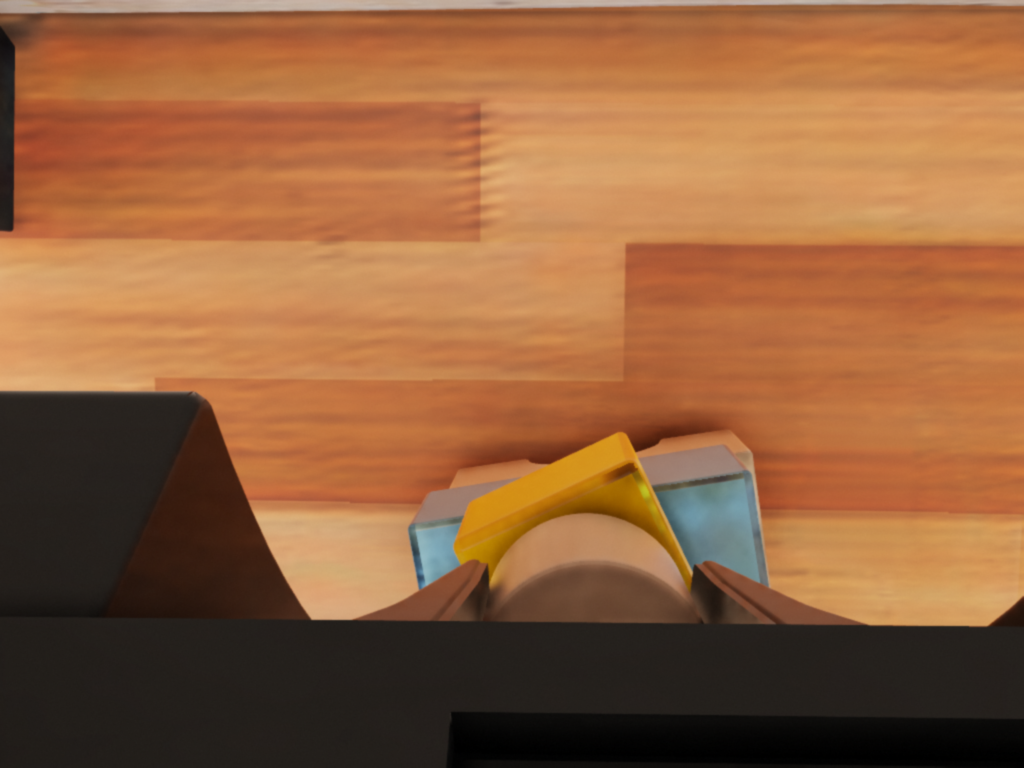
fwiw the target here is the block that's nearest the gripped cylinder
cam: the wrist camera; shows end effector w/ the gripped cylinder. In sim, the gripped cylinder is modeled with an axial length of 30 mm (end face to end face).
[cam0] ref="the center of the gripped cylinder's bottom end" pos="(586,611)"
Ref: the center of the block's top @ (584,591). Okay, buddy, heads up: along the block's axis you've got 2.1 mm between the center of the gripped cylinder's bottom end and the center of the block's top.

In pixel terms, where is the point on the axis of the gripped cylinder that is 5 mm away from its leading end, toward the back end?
(587,621)
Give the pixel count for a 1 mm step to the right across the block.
6.9
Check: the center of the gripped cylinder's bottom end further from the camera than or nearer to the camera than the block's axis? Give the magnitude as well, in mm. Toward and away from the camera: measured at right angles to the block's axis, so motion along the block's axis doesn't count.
2.3 mm further
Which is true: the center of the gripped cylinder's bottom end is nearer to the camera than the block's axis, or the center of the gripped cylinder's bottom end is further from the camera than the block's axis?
Further
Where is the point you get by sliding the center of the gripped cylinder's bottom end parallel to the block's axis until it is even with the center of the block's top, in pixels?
(586,607)
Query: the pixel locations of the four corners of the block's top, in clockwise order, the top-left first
(448,545), (635,458), (721,637), (536,720)
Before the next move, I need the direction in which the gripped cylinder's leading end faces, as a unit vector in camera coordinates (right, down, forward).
[0.04, -0.07, 1.00]
